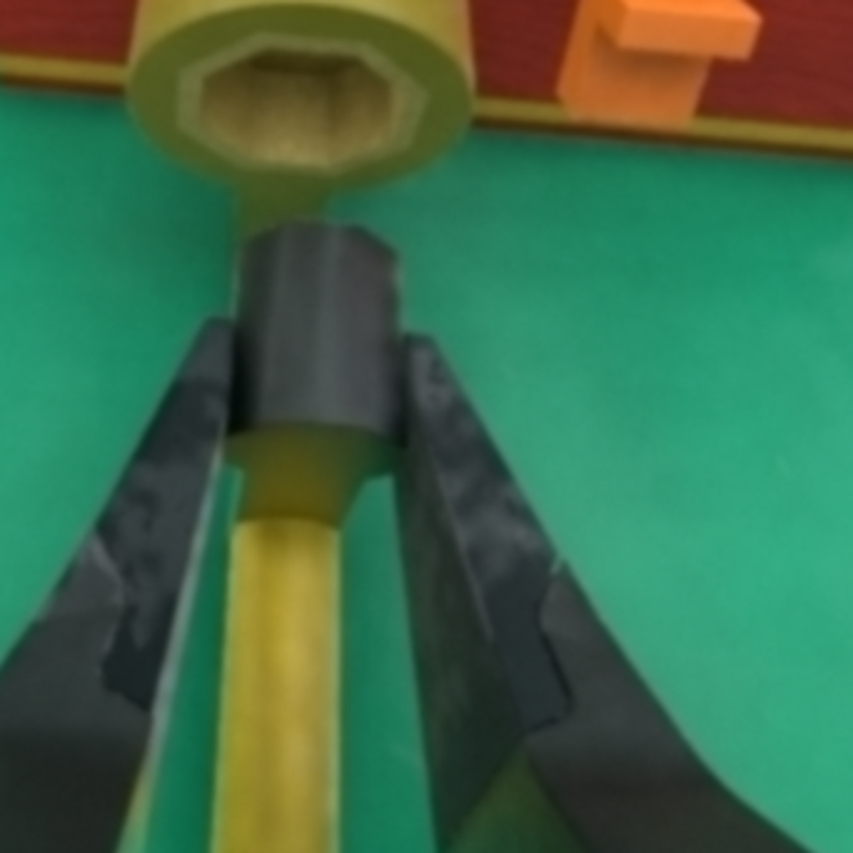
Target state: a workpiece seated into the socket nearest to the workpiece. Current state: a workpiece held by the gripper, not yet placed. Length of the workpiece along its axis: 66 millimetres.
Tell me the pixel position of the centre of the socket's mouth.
(299, 111)
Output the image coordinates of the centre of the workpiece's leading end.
(316, 261)
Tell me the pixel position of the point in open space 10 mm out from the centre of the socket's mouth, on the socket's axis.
(297, 174)
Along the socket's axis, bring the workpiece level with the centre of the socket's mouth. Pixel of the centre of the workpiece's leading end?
(318, 165)
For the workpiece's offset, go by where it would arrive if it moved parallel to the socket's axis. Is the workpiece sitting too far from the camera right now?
Yes
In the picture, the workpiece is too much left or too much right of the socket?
Too much right
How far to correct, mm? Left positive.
3.0 mm
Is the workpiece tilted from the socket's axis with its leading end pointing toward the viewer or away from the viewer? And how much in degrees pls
away, 4°
